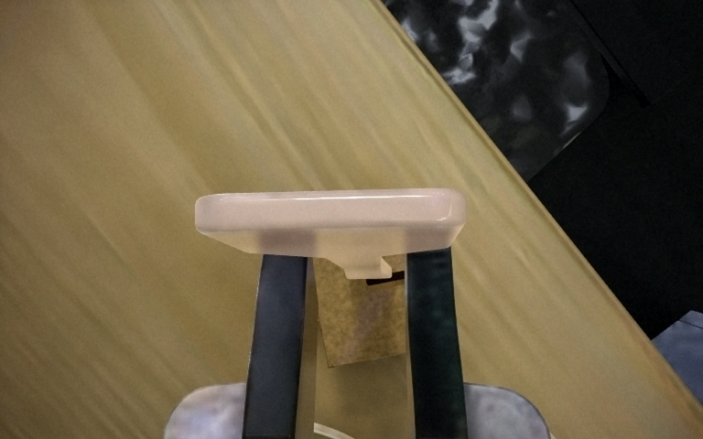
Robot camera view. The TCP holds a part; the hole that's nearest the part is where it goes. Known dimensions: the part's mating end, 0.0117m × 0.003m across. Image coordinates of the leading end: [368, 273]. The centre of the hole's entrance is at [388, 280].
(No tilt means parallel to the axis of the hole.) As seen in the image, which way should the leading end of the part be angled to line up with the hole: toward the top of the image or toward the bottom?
top
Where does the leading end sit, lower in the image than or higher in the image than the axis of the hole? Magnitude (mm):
higher, 2 mm
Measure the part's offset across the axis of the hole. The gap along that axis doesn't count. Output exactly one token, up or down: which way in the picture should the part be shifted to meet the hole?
down
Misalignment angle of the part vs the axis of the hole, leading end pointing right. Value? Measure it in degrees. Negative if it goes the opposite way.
1
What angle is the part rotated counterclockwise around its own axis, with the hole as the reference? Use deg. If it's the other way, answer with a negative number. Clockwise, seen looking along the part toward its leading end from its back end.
-10
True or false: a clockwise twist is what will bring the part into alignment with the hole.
False
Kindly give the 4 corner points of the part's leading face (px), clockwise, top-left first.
[347, 267], [389, 266], [390, 278], [348, 279]
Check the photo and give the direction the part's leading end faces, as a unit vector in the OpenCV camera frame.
[0.04, 0.10, 0.99]
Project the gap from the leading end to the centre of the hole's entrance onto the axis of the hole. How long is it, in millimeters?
Unclear from nearly end-on: roughly 0 to 21 mm. A look from the side would settle it.
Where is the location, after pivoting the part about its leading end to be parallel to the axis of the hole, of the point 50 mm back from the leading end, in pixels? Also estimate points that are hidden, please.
[367, 291]
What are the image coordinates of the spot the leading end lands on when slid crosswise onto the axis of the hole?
[388, 282]
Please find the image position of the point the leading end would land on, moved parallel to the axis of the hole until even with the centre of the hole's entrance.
[369, 271]
